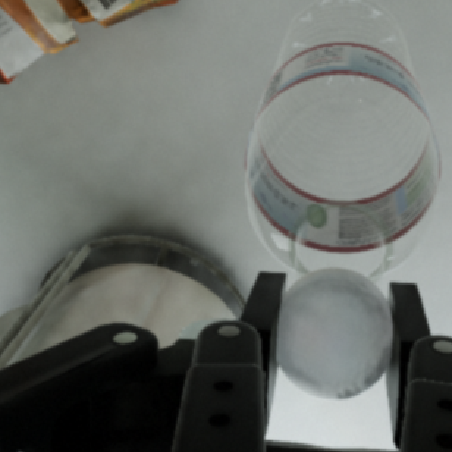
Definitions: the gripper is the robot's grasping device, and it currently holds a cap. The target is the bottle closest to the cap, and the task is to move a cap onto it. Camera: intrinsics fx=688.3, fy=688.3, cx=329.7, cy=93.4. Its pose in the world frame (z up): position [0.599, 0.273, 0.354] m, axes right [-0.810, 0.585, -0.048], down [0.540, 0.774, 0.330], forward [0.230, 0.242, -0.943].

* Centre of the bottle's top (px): [338, 270]
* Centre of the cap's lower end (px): [334, 325]
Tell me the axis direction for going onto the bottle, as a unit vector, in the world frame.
[0.00, 0.00, -1.00]
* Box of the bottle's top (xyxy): [294, 230, 384, 308]
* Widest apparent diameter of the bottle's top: 90 px
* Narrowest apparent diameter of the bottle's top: 77 px
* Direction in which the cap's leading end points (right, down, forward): [0.03, 0.01, 1.00]
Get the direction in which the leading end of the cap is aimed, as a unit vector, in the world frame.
[0.21, 0.26, -0.94]
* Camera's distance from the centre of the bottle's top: 17.7 cm
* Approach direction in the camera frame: [0.05, -0.33, 0.94]
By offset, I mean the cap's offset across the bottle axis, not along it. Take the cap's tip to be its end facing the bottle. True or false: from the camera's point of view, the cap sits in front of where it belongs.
False
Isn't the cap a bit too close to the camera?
No
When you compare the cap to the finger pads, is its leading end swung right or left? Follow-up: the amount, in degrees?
Right, 1°
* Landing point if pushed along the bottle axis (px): [335, 303]
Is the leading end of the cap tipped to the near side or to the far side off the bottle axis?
Far side
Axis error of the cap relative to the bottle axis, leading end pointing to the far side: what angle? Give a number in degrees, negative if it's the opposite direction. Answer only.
20
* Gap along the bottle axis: 8 mm
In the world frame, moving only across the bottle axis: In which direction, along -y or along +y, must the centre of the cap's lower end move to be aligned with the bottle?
-y
